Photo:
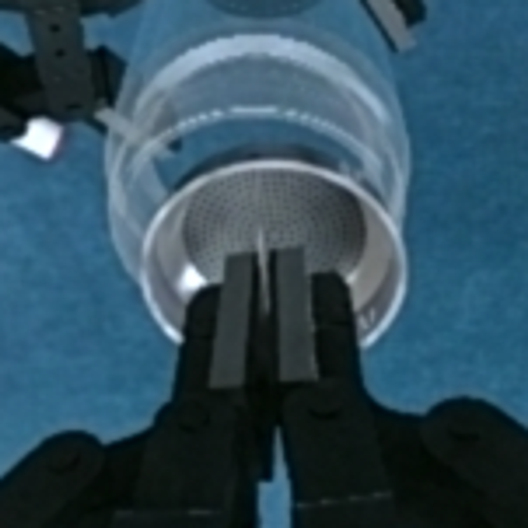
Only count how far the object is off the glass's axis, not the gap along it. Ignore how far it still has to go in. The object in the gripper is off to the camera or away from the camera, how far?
To the camera, 2.3 mm.
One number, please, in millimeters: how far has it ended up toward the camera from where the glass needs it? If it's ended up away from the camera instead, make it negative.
+2.3 mm
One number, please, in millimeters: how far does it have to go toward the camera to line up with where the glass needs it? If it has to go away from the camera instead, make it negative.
-2.3 mm
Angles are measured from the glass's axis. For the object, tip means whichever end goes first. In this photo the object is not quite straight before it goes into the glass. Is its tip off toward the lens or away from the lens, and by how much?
Away from the lens, 6°
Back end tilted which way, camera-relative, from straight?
Toward the camera.
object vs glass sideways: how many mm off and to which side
3.8 mm, right
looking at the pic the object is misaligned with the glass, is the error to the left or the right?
to the right
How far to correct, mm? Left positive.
3.8 mm
